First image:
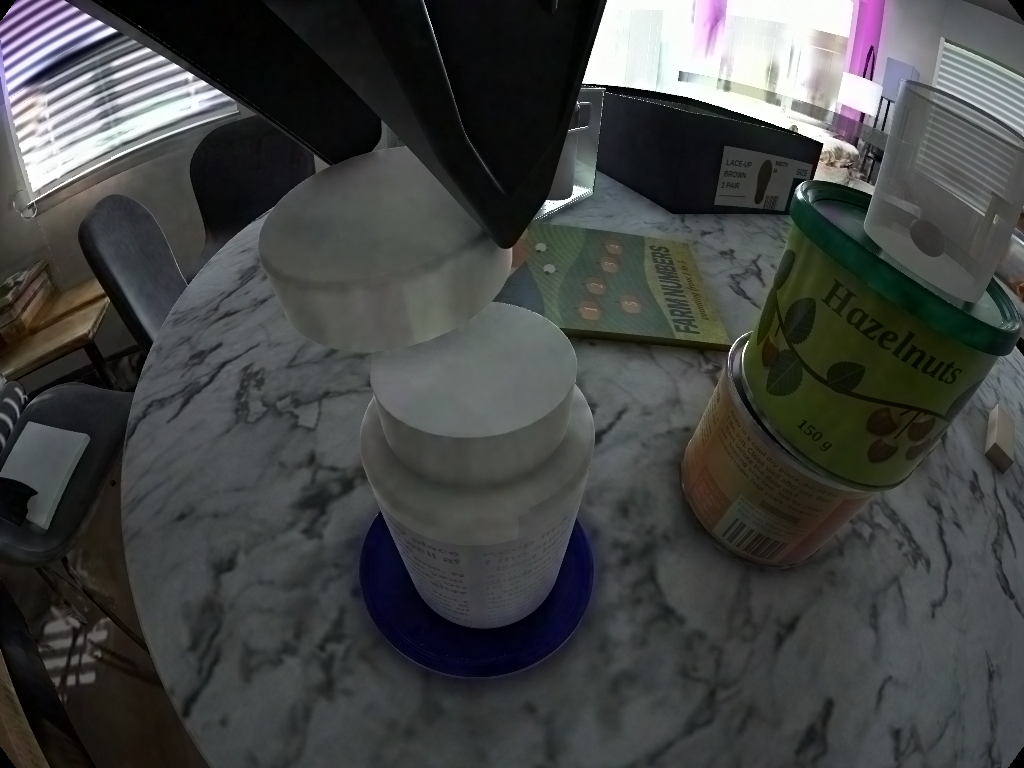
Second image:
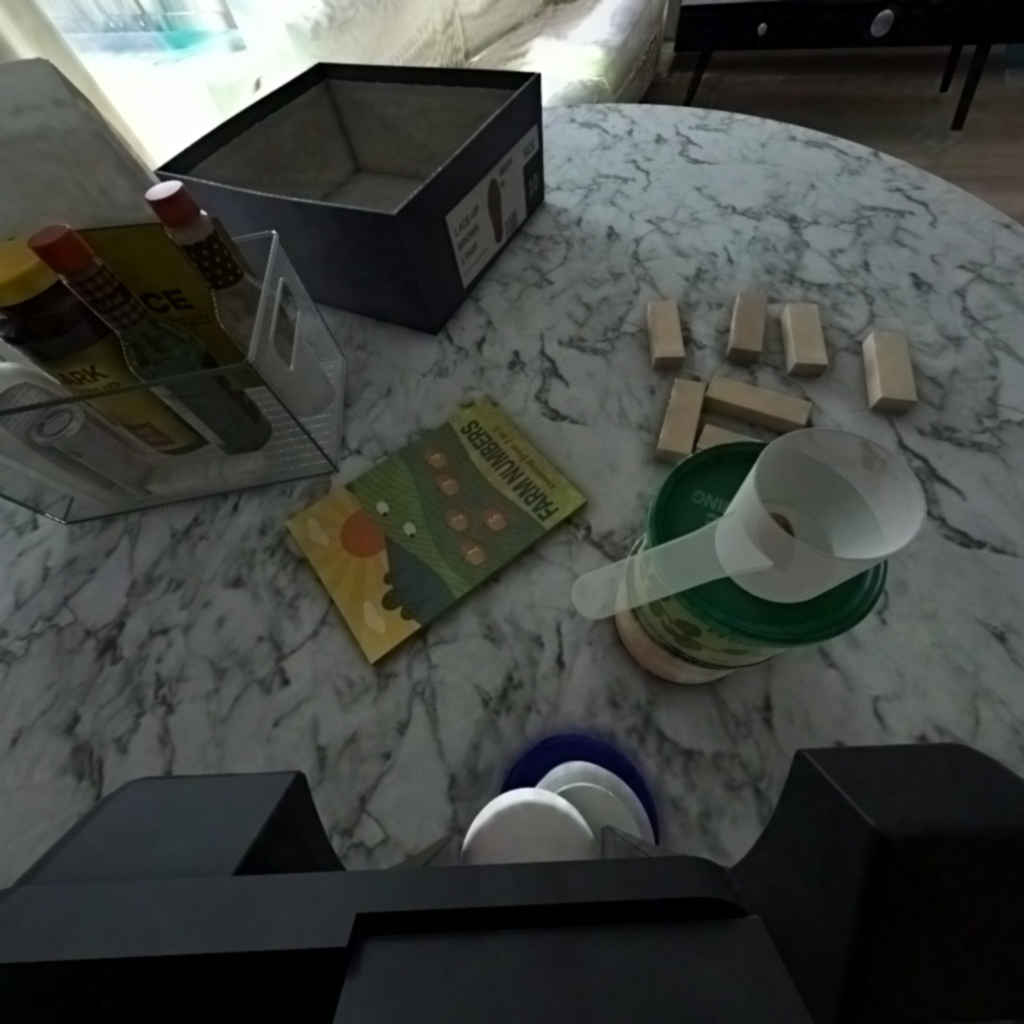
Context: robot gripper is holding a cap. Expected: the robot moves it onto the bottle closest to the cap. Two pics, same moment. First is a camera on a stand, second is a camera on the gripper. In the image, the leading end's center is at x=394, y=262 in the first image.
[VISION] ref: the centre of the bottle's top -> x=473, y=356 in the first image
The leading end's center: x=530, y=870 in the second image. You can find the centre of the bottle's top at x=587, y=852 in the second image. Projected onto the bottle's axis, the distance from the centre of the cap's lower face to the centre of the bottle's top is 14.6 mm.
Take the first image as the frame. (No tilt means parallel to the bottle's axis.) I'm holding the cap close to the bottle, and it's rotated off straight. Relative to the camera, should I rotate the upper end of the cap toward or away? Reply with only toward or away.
away
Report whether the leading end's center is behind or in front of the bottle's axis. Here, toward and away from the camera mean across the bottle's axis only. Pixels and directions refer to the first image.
behind
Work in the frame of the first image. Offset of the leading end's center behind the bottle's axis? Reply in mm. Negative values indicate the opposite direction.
+14.2
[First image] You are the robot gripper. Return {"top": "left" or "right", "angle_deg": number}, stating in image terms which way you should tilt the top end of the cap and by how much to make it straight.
{"top": "right", "angle_deg": 3.4}
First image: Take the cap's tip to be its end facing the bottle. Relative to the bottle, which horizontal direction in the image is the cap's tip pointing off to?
Right
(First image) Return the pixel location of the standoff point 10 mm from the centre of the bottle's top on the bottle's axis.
x=471, y=313
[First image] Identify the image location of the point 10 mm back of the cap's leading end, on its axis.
x=384, y=221
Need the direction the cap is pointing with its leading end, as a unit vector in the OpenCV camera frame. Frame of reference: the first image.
[-0.01, 0.57, 0.82]
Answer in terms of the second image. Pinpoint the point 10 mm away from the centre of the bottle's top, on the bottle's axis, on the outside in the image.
x=589, y=858
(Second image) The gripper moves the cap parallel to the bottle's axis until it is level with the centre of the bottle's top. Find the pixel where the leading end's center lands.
x=533, y=860
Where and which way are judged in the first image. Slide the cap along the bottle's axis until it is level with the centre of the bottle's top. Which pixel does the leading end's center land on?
x=402, y=322
